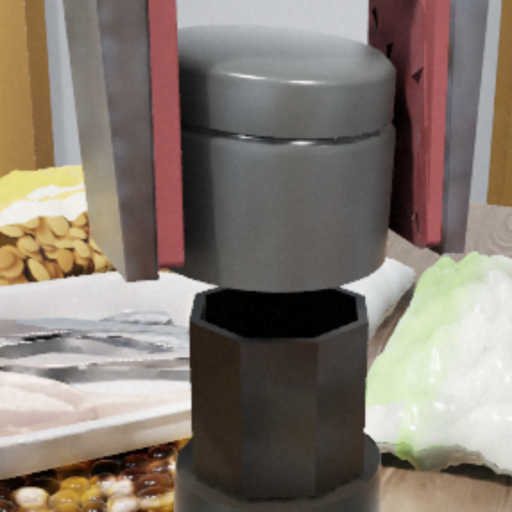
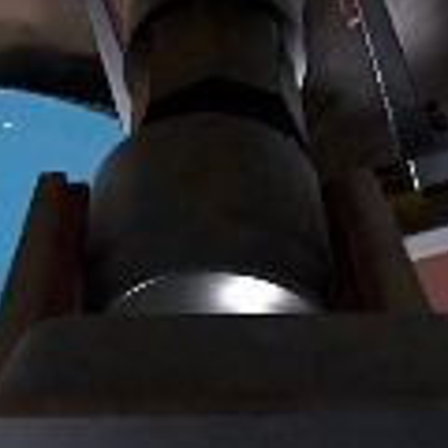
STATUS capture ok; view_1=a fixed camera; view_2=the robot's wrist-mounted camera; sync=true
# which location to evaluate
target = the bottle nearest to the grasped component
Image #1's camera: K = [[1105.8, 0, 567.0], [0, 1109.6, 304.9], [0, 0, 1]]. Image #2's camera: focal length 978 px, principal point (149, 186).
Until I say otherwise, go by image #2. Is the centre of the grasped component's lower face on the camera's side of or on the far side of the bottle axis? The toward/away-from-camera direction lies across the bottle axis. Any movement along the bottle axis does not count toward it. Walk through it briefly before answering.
Image #2: leading end at (203, 207), bottle at (218, 153)
Image #1: leading end at (270, 246), bottle at (280, 307)
Let g be the gap along the axis, d the offset away from image #2's camera, and s the offset to the right in image #2
s ≈ -2.2 mm
In image #2 it looks 7.2 mm out along the axis: 0.57 g + 0.82 d + 0.01 s = 7.2
In image #1 it looks 8.3 mm out along the axis: 0.93 g - 0.35 d + 0.13 s = 8.3
Solving: g = 9.9 mm, d = 1.9 mm
=> far side
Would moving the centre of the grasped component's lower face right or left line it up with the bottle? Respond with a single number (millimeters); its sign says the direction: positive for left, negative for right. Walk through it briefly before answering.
Leading end at (203, 207), bottle at (218, 153)
Gap along the axis ≈ 10.0 mm
Pushed straight on, it lands at (202, 165)
Its miss has a component of 15.6 px left
Scale that way ≈ 6.99 px/mm
Offset = 15.6 / 6.99 = 2.2 mm
=> -2.2
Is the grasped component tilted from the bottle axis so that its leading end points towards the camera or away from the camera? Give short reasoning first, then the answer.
If it were straight, the grasped component would be seen about 38° from end-on
It's seen about 40° from end-on
Its tail end leans 40 - 38 = 2° away from the camera, so its leading end points towards the camera
=> towards
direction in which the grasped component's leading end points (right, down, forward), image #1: [-0.14, 0.91, 0.39]
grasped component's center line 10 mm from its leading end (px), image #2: (206, 257)
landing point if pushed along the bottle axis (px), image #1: (270, 314)
